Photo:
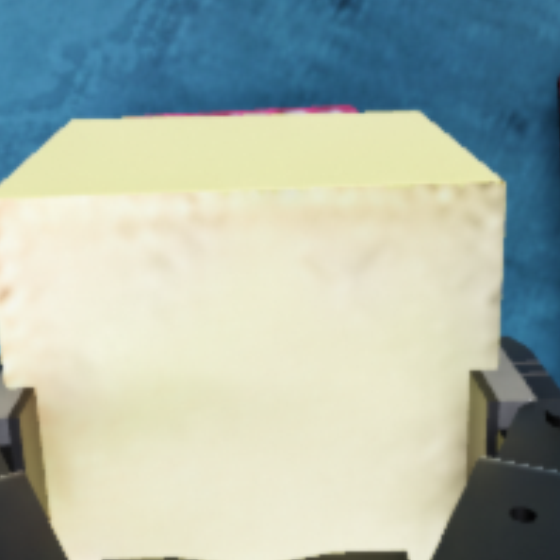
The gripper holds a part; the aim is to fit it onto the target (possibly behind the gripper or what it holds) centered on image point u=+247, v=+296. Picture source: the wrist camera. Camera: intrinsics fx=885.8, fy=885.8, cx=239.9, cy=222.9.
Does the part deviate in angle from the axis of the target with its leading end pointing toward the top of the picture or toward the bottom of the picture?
Up
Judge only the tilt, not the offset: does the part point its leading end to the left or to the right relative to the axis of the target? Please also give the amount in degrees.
0°
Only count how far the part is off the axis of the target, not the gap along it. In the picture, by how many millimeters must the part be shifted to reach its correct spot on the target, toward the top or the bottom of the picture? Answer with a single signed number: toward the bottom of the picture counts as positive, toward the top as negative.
+3.9 mm
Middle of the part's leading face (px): [252, 285]
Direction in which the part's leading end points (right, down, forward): [0.00, -0.28, 0.96]
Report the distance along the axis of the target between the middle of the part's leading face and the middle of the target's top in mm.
Unclear from nearly end-on: roughly 11 to 33 mm. A look from the side would help.
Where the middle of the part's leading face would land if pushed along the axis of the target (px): [251, 280]
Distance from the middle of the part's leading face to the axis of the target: 4.0 mm
